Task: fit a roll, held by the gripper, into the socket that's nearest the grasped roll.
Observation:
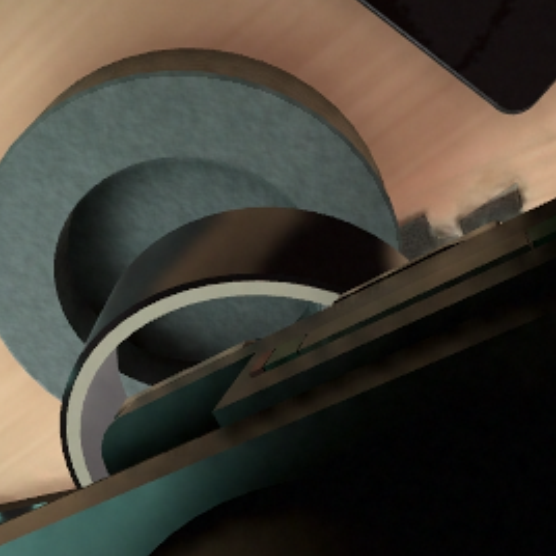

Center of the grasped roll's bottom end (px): (273, 368)
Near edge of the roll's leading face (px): (295, 207)
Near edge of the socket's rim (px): (198, 157)
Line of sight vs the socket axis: 31°
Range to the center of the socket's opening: 22.7 cm
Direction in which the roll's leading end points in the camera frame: [0.07, -0.47, 0.88]
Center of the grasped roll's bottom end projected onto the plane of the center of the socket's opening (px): (272, 259)
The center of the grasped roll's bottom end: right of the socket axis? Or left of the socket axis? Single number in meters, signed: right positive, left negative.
0.0247
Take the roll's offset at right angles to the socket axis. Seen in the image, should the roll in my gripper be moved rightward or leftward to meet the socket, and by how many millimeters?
Leftward, 24.7 mm
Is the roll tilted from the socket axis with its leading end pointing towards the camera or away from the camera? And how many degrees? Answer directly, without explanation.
0°
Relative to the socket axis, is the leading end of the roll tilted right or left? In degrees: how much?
Right, 4°
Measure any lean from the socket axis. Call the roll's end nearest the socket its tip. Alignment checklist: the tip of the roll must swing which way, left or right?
left
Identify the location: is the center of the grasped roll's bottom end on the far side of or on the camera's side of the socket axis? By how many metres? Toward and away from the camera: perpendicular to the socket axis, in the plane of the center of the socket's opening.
Camera's side, 0.0118 m
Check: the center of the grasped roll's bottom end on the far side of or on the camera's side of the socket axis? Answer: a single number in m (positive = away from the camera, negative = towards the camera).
-0.0118
